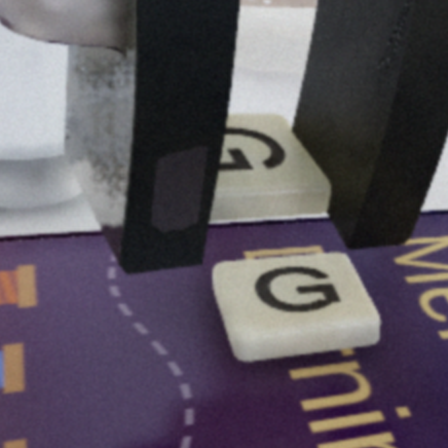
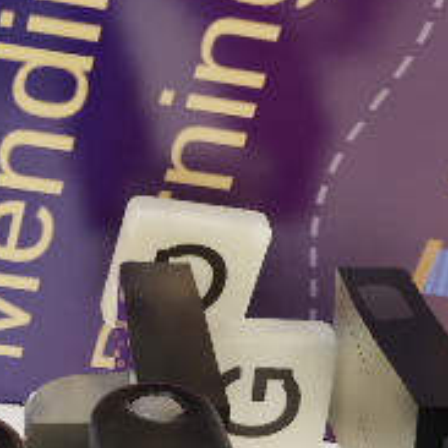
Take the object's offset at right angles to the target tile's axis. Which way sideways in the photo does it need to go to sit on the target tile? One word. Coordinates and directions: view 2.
left
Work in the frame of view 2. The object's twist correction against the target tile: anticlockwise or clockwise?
The twist correction is clockwise.
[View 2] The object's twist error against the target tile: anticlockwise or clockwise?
The twist error is anticlockwise.
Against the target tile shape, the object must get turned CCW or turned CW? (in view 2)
CW
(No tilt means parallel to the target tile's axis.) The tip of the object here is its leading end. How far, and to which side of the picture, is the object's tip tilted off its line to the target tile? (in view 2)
2° to the right
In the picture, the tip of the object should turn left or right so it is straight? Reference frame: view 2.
left
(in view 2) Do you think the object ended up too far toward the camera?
No
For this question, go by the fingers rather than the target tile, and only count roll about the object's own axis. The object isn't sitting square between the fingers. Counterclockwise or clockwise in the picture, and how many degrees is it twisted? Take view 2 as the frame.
Clockwise, 2°
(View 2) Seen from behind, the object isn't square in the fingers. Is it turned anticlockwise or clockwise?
clockwise
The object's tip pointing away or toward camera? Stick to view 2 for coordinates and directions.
away
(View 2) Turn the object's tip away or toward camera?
toward
